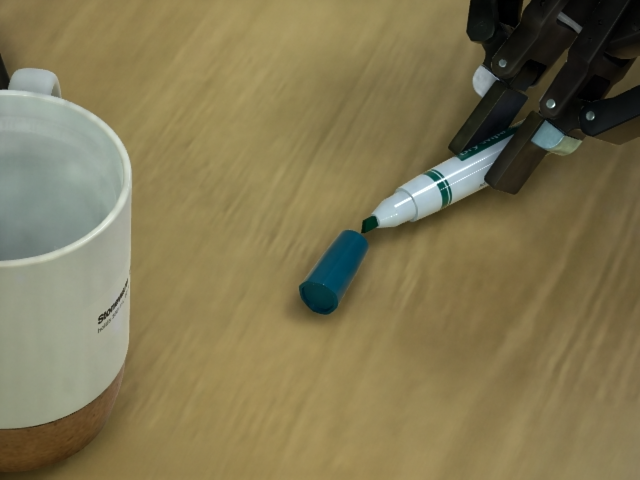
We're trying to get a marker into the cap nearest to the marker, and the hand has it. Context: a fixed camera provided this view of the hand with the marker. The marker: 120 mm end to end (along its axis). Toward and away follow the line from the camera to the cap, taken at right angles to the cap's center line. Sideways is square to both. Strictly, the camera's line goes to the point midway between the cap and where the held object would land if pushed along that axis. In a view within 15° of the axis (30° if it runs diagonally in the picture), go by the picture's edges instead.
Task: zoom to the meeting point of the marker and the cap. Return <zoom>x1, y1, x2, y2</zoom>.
<zoom>320, 170, 430, 280</zoom>
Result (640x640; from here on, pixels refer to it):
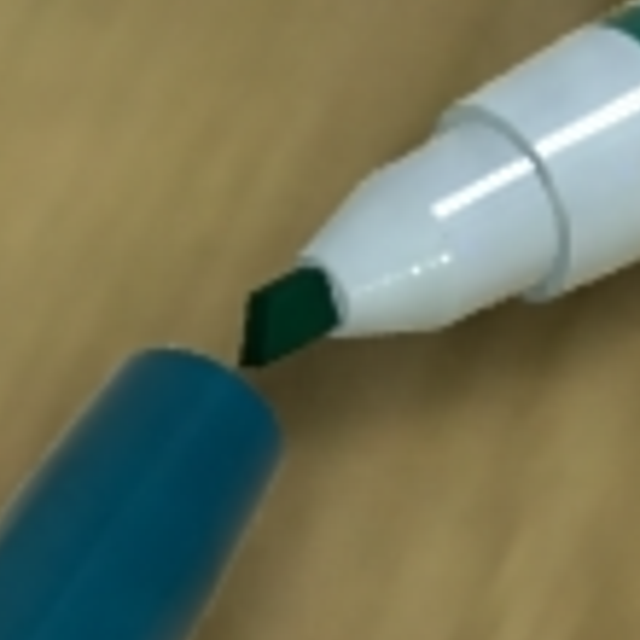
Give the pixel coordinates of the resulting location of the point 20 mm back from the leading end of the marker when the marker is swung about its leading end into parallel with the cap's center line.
x=356, y=179
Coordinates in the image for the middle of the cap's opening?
x=195, y=424
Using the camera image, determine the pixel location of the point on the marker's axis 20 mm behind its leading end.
x=455, y=239
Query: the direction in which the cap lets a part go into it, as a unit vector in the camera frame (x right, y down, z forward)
[-0.42, 0.62, -0.66]
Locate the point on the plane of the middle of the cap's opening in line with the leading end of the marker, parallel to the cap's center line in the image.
x=198, y=419
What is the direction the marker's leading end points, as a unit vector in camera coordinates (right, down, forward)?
[-0.77, 0.40, -0.49]
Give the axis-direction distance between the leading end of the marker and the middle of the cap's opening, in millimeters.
7.9 mm
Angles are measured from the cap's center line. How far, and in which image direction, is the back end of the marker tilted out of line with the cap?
25° to the right
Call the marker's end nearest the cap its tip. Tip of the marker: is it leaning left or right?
Left.
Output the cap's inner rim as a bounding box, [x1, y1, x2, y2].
[111, 352, 278, 495]
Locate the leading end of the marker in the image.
x=244, y=350
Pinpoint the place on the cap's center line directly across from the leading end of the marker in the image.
x=240, y=355
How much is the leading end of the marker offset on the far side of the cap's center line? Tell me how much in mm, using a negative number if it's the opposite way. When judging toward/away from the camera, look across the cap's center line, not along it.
-0.6
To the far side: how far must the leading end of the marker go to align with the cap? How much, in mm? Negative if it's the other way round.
0.6
